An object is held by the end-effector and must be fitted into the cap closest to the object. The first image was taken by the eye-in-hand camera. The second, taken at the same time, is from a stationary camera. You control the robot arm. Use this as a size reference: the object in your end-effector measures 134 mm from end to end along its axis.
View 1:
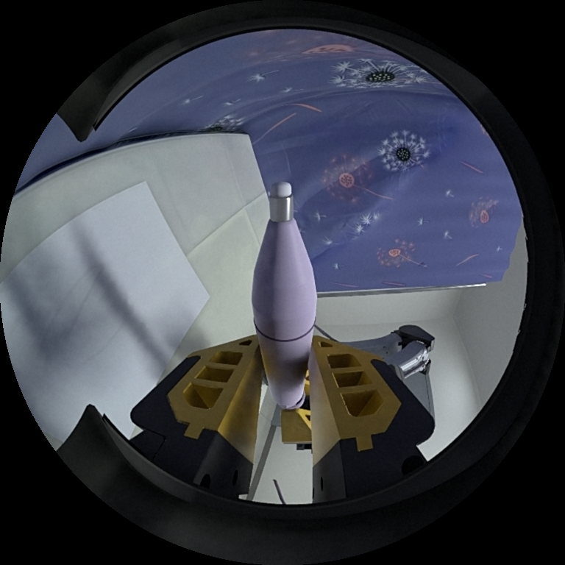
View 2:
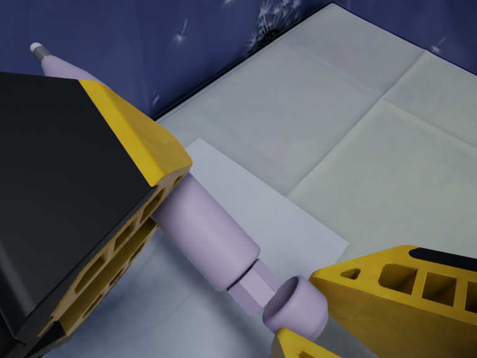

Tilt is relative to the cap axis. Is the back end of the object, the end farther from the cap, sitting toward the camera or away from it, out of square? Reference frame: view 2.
Away from it
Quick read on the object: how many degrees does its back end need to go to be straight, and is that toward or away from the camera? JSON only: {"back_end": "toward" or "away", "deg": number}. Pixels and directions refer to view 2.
{"back_end": "toward", "deg": 2}
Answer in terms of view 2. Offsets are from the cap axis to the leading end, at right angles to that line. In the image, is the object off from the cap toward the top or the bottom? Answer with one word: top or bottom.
bottom
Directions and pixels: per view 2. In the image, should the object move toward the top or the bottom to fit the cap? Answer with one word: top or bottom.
top
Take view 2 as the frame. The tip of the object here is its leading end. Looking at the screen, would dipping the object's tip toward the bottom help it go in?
No
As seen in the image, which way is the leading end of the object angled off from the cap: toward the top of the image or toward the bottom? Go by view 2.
bottom
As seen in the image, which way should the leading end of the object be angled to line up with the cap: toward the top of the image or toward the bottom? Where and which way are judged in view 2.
top
